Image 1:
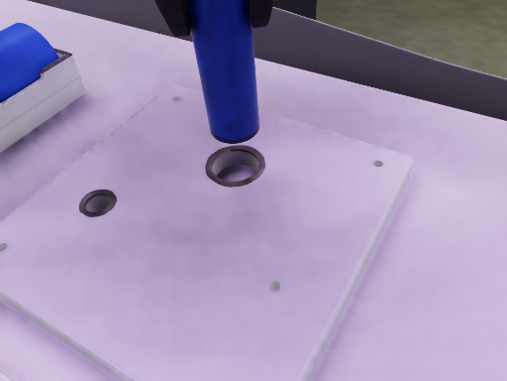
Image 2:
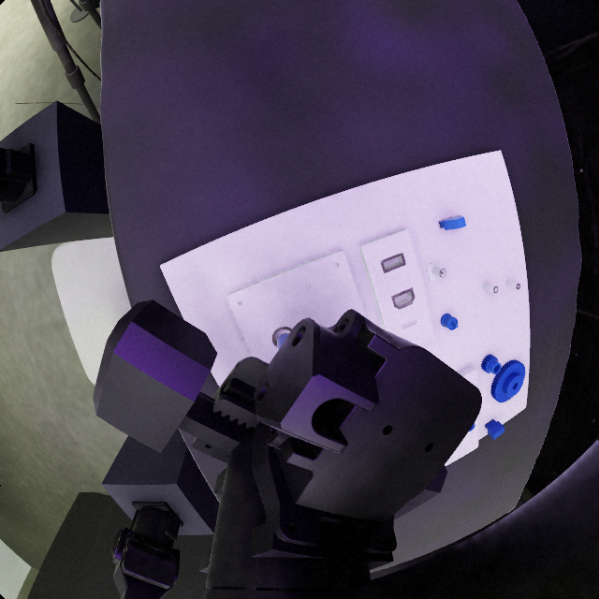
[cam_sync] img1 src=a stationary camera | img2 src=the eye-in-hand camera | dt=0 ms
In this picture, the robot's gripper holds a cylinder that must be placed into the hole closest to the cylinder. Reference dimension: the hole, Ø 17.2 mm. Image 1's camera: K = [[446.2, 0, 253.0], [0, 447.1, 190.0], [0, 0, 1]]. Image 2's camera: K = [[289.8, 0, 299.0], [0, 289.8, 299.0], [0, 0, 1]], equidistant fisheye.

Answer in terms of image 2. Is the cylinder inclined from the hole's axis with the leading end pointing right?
no
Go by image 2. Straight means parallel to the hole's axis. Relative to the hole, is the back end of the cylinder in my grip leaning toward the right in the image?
Yes
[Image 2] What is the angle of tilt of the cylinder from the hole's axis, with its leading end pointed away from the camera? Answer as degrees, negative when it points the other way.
3
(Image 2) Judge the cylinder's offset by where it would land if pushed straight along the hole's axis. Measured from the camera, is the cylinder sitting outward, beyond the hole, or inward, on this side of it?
Inward
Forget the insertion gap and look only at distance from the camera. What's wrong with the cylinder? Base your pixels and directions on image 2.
Too close to the camera.
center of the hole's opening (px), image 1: (235, 164)
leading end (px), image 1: (235, 127)
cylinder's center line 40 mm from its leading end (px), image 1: (219, 9)
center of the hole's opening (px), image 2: (284, 338)
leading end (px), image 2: (286, 342)
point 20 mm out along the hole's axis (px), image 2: (285, 346)
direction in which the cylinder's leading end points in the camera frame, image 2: [-0.15, -0.19, 0.97]
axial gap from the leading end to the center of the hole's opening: 19.7 mm
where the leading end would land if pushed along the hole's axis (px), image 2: (285, 333)
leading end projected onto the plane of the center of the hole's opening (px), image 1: (240, 171)
